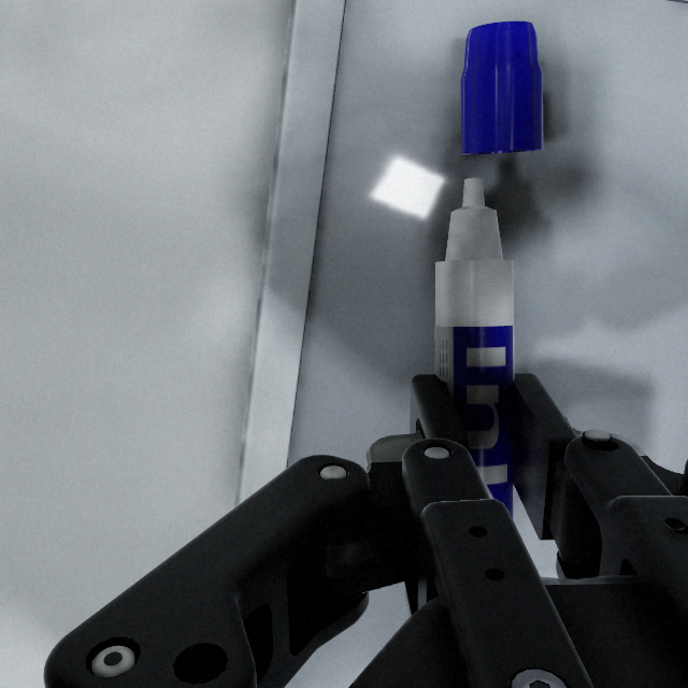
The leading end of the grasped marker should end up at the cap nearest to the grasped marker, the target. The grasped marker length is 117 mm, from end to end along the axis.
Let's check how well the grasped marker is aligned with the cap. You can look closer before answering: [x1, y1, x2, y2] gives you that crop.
[390, 140, 630, 380]
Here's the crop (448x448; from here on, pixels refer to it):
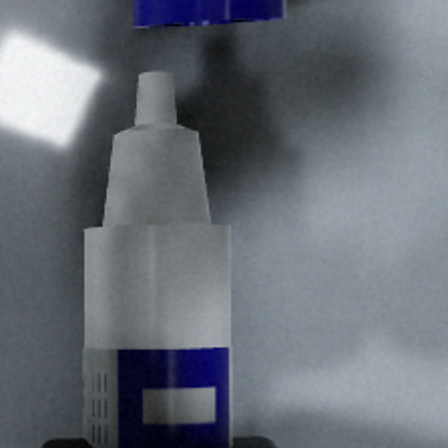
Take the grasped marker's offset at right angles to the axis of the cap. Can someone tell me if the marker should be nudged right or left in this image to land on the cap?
It should be nudged right.
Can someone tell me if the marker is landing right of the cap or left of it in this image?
It's landing left of it.
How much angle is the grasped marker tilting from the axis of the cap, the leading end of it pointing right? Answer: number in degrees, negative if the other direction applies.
1
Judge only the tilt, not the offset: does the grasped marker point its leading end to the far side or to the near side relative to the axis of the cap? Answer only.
far side
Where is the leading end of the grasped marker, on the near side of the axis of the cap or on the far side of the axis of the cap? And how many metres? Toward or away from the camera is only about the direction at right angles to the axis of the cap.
Hard to tell from this view: somewhere between 0.0170 m to the near side and 0.0120 m to the far side. I'd look again from closer, or from another side.
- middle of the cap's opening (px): (208, 22)
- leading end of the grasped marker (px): (155, 74)
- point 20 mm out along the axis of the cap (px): (209, 186)
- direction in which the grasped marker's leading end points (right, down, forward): [-0.01, -1.00, -0.06]
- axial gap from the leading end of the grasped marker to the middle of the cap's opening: 0.0058 m
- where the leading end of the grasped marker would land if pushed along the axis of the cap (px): (155, 24)
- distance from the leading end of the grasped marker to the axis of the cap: 0.0090 m
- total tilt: 9°
